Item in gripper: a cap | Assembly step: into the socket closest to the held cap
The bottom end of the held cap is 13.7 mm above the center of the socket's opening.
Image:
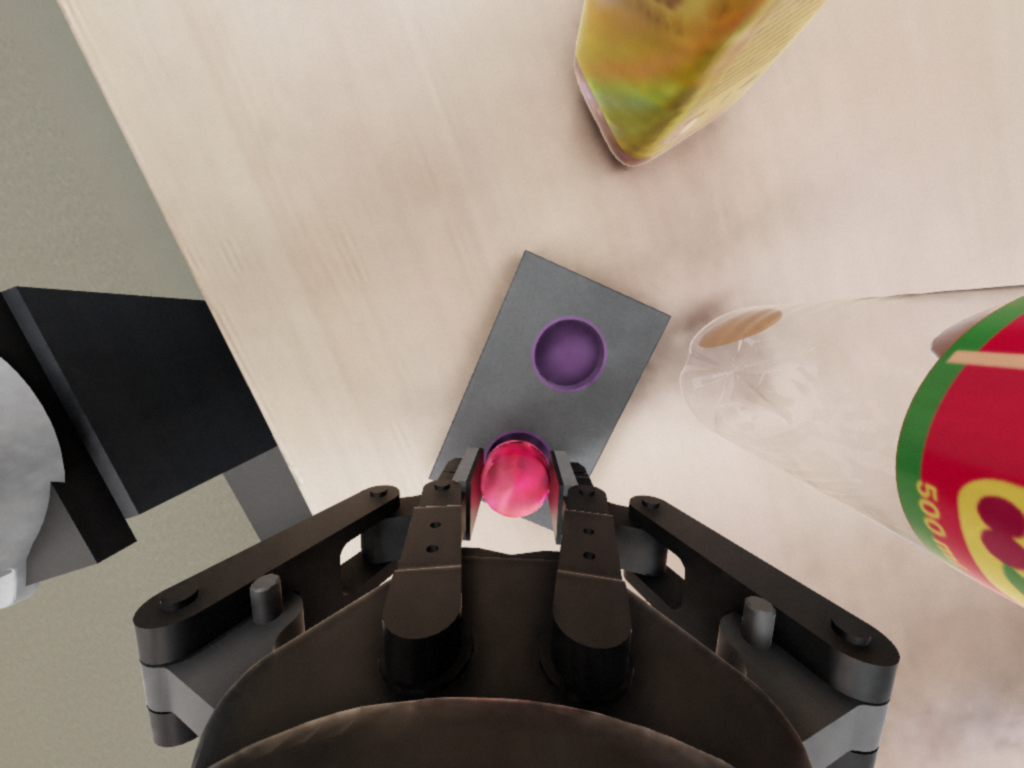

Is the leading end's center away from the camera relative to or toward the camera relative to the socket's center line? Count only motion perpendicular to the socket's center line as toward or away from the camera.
Toward
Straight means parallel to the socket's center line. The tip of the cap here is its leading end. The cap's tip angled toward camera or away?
away
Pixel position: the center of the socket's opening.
(518, 464)
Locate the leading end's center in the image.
(516, 471)
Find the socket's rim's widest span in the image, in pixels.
66
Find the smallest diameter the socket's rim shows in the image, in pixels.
62
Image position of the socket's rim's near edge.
(519, 432)
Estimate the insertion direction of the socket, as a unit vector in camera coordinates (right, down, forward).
[0.03, -0.17, 0.99]
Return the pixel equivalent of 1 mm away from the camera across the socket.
1.9
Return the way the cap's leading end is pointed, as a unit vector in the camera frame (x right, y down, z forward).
[0.04, -0.11, 0.99]
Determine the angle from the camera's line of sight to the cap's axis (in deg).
20
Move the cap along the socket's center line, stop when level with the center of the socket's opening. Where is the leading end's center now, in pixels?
(516, 460)
